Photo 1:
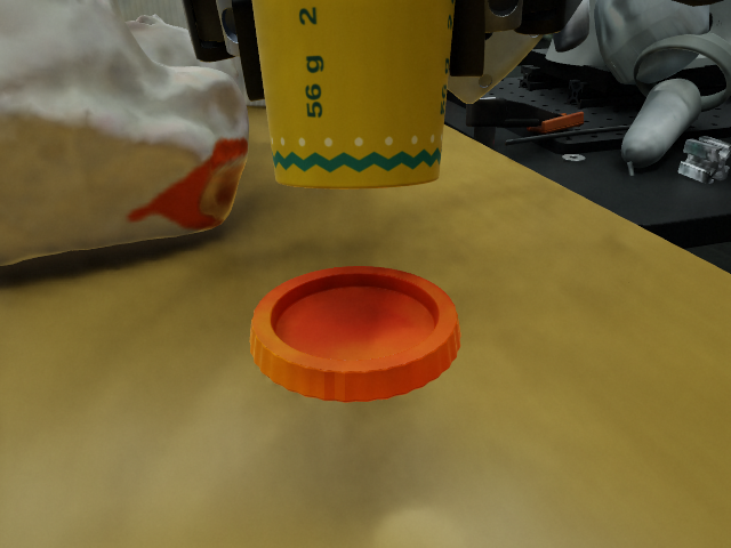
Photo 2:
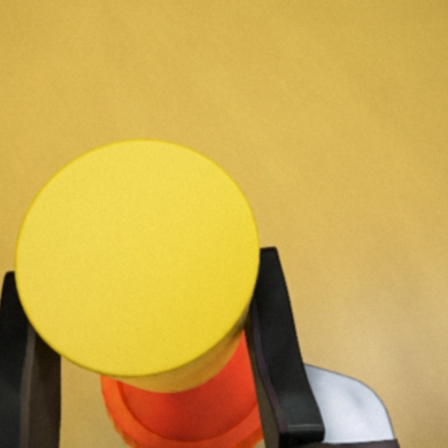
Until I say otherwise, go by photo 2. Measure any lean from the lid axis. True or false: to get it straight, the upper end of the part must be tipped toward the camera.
False
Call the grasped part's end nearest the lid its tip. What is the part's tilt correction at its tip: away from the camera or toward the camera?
The tip needs 12° toward the camera.
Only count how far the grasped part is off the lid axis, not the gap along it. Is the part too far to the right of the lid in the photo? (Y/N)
N
